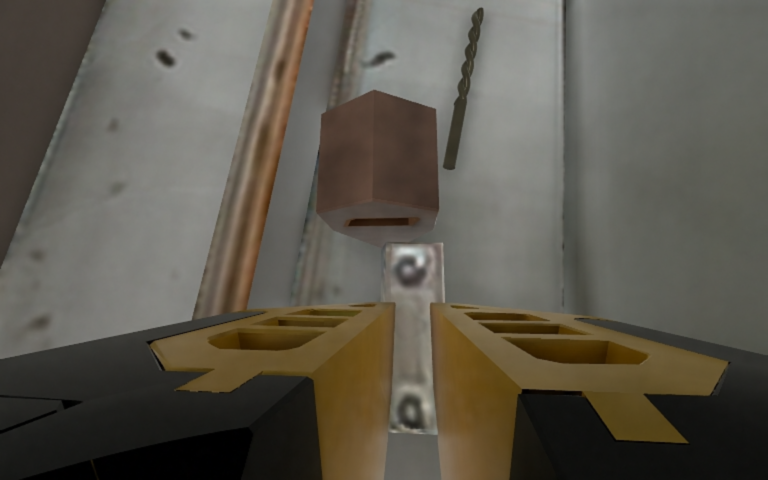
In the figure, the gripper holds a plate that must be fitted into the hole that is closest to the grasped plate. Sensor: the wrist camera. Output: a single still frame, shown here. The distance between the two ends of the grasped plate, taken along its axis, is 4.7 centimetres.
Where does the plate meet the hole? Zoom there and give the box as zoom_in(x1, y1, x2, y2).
zoom_in(240, 160, 560, 480)
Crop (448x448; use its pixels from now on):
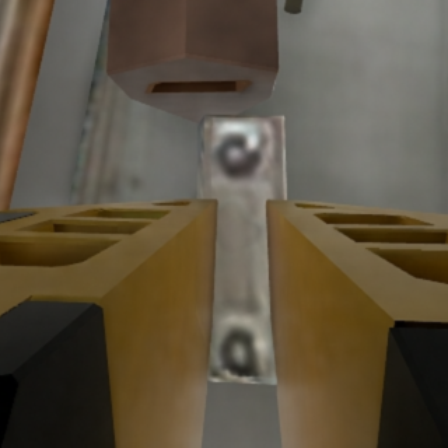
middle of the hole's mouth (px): (196, 87)
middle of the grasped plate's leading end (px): (239, 116)
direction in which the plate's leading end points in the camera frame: [0.01, -0.97, 0.24]
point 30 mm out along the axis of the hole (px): (194, 252)
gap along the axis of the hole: 5.0 mm
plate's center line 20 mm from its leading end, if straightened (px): (240, 223)
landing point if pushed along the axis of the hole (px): (239, 90)

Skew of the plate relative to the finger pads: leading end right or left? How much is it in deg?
0 deg

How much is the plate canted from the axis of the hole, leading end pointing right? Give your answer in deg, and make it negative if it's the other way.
0

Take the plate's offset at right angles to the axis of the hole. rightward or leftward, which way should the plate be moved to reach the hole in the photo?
leftward

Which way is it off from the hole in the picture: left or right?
Right

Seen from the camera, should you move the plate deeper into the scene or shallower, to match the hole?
Shallower

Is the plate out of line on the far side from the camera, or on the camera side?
On the far side from the camera, 2.7 mm.
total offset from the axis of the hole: 8.7 mm
